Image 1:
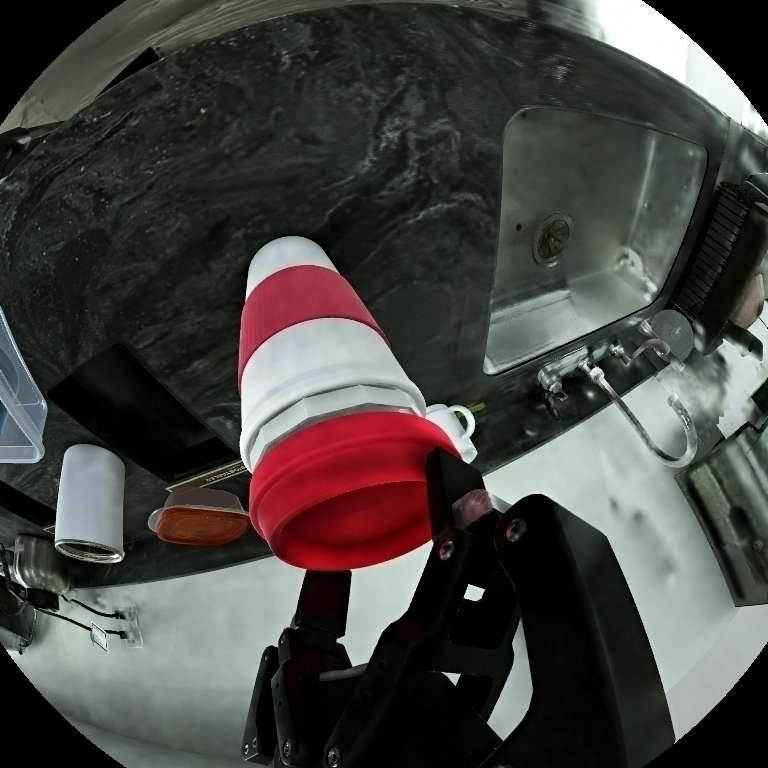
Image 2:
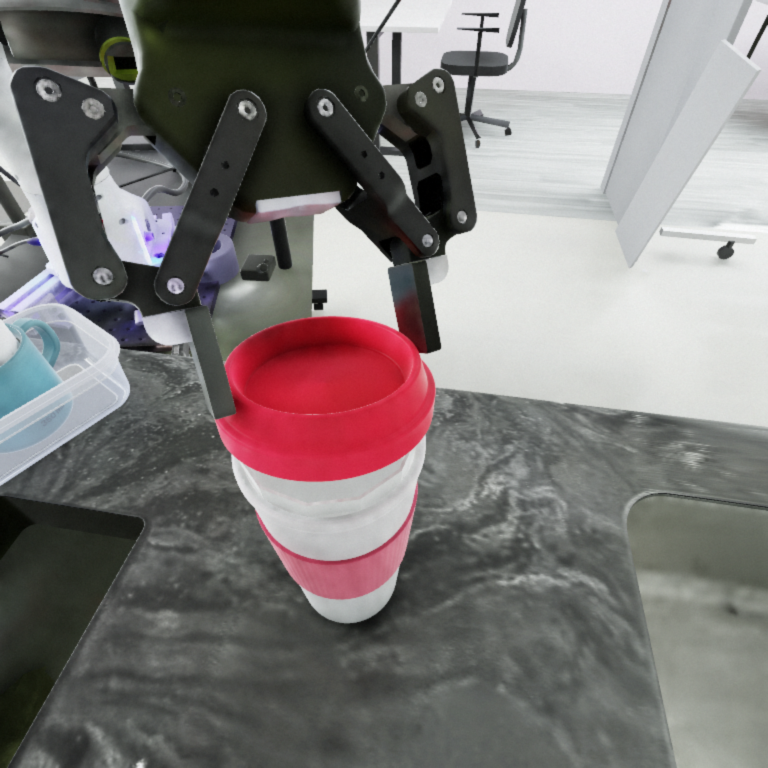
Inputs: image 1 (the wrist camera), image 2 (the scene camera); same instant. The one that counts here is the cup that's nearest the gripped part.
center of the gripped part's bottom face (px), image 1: (356, 488)
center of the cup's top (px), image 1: (343, 460)
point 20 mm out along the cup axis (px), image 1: (357, 500)
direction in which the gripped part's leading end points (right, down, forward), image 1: [-0.28, -0.60, 0.74]
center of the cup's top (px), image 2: (327, 424)
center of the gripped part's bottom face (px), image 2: (327, 404)
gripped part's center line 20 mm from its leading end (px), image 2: (324, 364)
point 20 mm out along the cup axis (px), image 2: (323, 394)
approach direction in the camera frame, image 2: [0.01, 0.69, 0.72]
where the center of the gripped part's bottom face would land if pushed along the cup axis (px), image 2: (330, 425)
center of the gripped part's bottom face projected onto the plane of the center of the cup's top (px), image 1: (346, 460)

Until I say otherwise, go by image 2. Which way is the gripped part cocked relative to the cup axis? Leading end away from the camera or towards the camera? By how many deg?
towards, 11°

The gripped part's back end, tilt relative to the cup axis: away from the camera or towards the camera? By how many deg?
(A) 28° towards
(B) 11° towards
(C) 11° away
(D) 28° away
C

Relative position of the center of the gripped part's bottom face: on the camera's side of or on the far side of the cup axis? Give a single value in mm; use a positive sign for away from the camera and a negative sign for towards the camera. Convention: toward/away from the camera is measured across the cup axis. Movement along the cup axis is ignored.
-0.8

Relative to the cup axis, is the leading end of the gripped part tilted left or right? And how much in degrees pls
left, 3°

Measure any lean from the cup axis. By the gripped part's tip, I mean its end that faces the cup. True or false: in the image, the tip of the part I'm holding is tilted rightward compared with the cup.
False
